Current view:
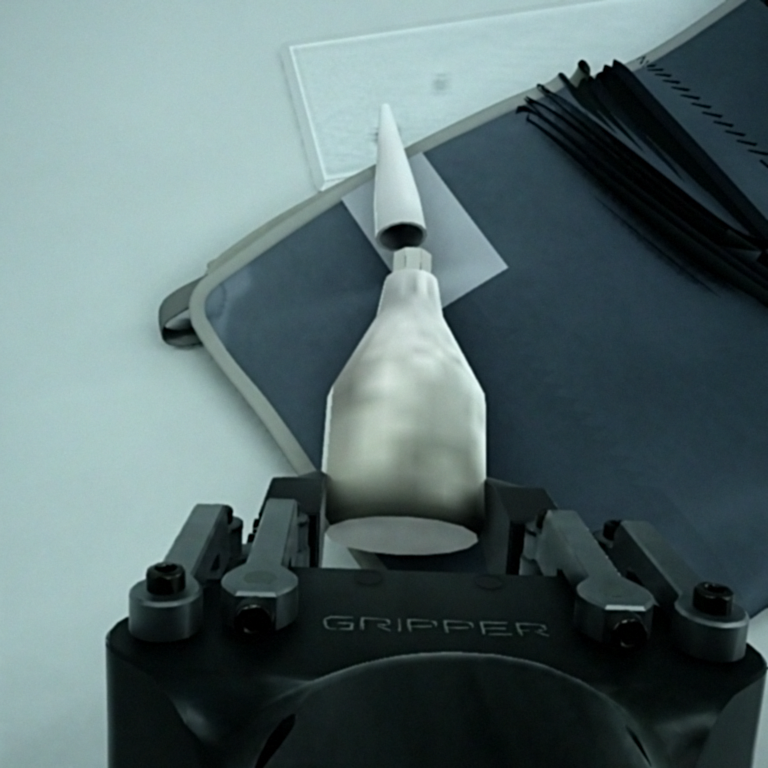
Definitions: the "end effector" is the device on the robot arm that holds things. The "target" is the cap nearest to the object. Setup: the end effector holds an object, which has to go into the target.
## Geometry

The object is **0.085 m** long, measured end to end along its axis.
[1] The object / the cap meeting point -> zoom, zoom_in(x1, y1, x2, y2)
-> zoom_in(310, 190, 510, 390)
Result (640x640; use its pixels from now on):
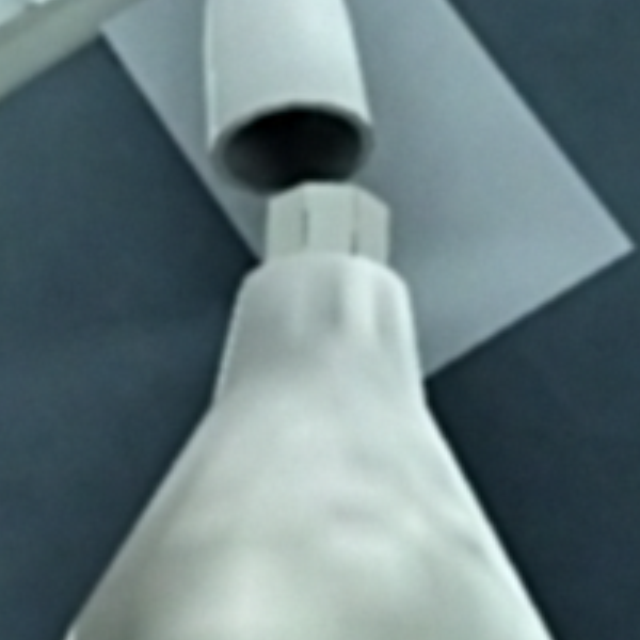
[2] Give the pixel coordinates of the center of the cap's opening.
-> (292, 150)
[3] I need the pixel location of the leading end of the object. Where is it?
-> (327, 216)
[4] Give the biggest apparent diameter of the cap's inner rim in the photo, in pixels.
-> 141 px
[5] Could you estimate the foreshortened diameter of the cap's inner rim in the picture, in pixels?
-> 80 px
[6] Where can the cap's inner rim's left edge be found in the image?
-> (221, 160)
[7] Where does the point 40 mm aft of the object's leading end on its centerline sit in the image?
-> (312, 604)
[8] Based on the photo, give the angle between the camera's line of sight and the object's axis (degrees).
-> 57°
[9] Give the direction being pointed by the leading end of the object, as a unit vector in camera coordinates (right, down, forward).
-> [0.05, -0.91, 0.41]
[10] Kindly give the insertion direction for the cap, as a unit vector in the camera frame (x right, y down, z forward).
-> [-0.10, -0.91, 0.41]
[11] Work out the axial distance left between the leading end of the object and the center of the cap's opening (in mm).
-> 7.4 mm
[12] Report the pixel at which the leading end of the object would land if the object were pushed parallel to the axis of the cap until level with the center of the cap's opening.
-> (318, 151)
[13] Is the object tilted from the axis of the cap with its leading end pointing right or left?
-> right
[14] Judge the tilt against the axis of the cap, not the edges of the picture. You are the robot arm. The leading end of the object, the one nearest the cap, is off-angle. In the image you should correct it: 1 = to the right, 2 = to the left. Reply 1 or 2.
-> 2
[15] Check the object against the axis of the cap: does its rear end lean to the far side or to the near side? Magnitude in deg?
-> near side, 1°
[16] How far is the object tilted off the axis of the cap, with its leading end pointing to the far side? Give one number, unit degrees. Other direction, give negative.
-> 1
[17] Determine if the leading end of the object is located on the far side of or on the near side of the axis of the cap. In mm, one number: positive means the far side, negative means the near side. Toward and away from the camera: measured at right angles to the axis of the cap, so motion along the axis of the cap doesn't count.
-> 0.7
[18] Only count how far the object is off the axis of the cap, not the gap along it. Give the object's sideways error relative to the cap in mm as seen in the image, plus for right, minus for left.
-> +2.5 mm
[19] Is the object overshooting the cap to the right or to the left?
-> right
